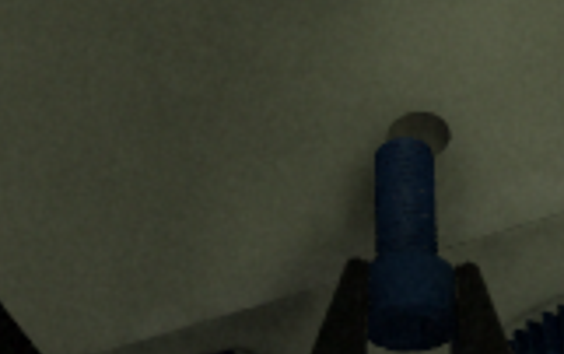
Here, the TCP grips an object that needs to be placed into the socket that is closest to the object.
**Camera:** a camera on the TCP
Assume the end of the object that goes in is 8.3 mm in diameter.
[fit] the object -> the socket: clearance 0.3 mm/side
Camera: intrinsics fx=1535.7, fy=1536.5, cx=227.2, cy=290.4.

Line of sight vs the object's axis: 52.7°
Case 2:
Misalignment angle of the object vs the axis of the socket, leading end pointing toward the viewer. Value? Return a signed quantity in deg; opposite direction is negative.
13.3
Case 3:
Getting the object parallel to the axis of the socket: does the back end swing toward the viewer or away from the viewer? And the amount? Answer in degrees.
Toward, 13.3°
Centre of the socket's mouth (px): (418, 137)
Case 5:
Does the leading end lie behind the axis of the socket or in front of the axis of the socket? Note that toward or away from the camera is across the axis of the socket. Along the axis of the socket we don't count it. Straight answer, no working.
In front
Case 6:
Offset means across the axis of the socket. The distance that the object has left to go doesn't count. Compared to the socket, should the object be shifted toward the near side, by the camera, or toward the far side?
Toward the far side, 5.1 mm.
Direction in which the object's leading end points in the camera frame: [0.03, -0.85, 0.53]
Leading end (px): (404, 155)
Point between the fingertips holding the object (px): (415, 296)
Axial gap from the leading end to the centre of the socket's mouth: 10.1 mm
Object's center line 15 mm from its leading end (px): (407, 245)
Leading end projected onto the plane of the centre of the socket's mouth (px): (401, 110)
